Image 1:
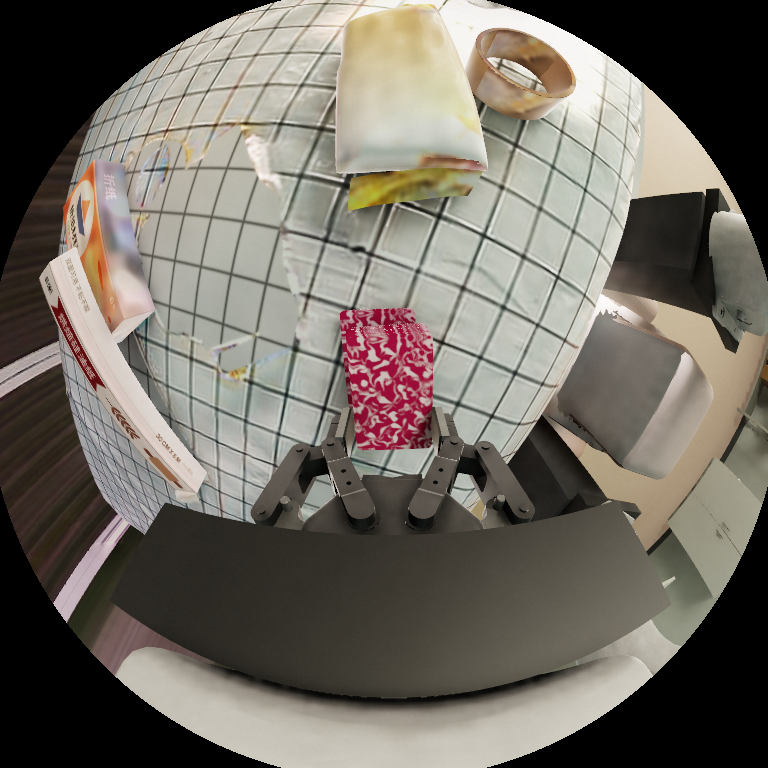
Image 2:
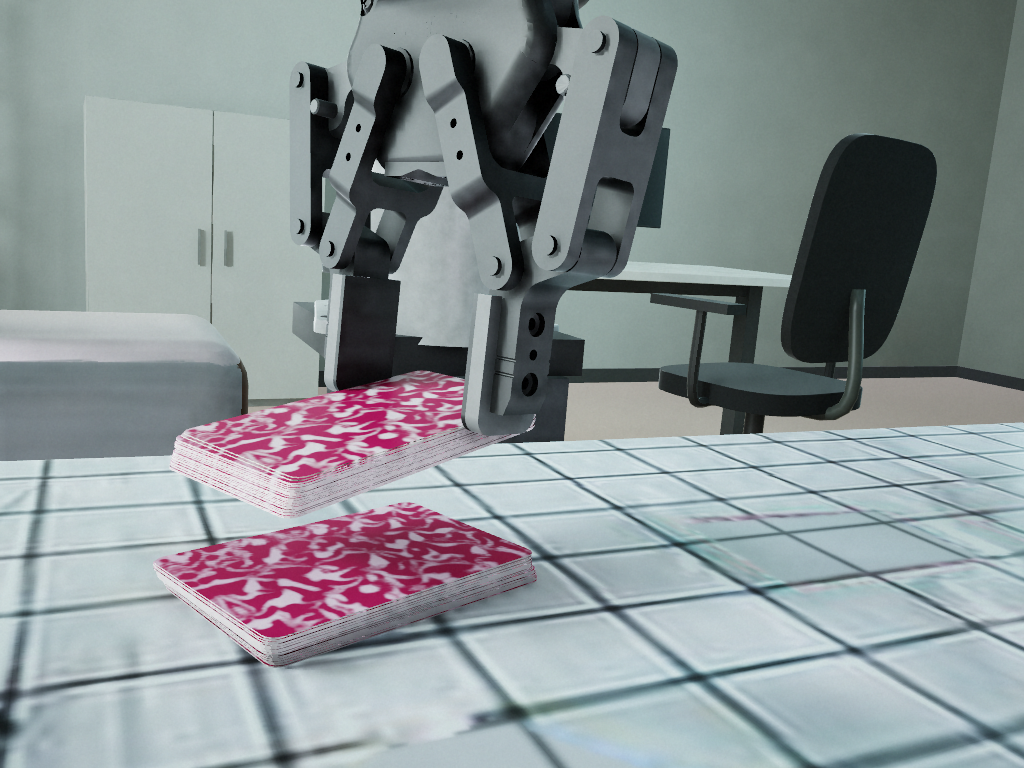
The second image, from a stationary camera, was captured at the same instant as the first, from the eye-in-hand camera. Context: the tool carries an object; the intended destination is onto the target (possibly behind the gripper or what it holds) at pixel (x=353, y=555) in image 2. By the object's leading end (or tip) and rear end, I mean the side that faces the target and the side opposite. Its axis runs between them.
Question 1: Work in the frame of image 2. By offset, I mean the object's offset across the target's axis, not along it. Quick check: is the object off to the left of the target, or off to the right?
It's off to the right.
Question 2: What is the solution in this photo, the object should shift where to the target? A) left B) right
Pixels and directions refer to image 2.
A
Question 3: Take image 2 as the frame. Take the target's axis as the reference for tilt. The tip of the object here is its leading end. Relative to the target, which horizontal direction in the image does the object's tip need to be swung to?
Left
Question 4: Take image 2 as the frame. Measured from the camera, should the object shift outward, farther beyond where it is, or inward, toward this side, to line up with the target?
Inward
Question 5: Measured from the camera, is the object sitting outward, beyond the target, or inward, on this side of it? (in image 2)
Outward
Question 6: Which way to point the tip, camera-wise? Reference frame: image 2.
Toward the camera.
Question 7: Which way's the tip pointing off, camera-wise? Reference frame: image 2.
Away from the camera.
